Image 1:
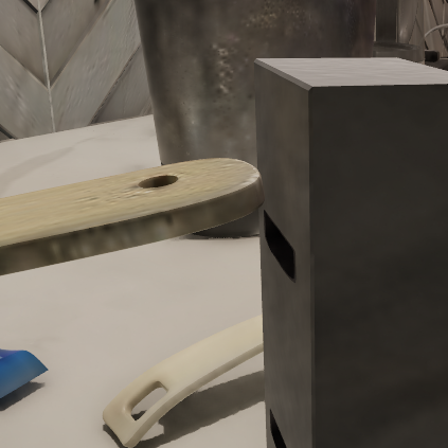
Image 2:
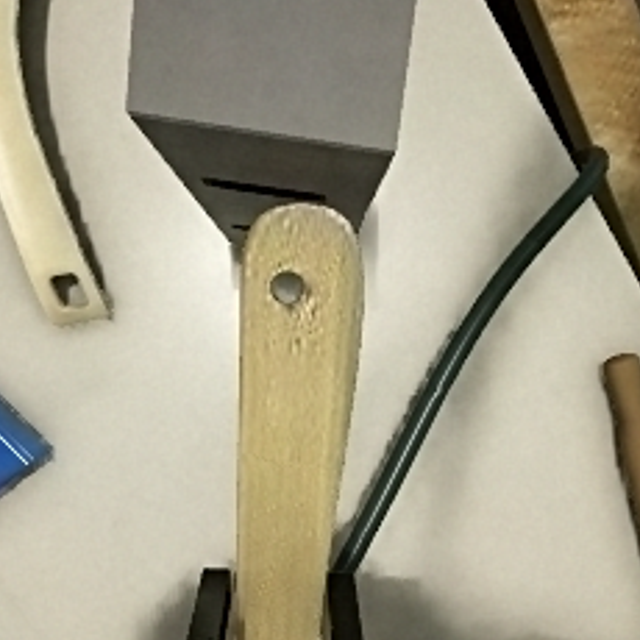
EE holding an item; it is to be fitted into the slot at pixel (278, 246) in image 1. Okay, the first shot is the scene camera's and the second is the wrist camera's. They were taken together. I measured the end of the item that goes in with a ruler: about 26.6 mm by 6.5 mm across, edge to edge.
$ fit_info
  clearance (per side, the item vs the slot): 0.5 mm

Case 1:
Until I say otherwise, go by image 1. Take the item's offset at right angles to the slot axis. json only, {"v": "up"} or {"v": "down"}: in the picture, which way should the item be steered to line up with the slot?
{"v": "down"}
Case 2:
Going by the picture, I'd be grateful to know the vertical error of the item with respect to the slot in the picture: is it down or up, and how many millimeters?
Up, 14 mm
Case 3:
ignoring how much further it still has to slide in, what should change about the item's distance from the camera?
make it farther
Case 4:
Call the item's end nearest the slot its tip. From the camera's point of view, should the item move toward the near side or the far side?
Toward the far side.
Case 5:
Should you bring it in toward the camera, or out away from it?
Out away from it
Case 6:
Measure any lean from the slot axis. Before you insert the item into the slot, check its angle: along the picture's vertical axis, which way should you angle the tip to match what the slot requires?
Down
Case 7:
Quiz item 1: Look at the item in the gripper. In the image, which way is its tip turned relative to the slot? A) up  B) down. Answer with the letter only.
A
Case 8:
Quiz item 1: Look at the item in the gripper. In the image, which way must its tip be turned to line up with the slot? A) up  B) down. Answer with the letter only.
B
